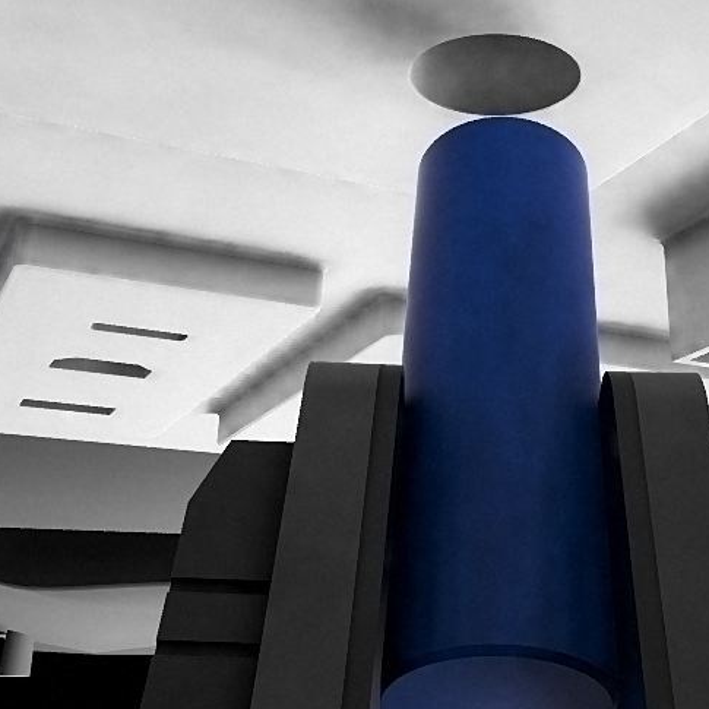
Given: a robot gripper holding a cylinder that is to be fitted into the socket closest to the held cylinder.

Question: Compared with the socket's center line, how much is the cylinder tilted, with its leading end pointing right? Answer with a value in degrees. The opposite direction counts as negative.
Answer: +1

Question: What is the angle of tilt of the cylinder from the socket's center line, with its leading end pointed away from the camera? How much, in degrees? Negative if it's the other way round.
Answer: +22

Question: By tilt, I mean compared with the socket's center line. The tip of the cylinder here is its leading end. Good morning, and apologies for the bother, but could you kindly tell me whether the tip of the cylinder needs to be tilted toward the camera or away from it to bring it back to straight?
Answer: Toward

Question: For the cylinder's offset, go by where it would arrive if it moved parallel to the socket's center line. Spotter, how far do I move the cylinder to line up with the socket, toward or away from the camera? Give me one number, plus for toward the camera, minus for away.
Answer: -0.6 mm

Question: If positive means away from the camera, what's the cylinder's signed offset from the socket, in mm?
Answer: -0.6 mm

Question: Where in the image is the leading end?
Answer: (502, 176)

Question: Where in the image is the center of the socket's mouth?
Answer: (495, 78)

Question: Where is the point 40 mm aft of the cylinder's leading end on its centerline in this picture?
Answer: (498, 574)

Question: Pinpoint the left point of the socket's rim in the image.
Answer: (409, 78)

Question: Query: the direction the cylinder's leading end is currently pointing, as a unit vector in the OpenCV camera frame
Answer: [0.01, -0.67, 0.75]

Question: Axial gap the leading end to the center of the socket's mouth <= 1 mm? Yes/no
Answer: no

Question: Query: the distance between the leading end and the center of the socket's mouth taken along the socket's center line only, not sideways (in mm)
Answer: 10.9 mm

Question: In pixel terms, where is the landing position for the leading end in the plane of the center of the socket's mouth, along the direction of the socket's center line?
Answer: (502, 75)
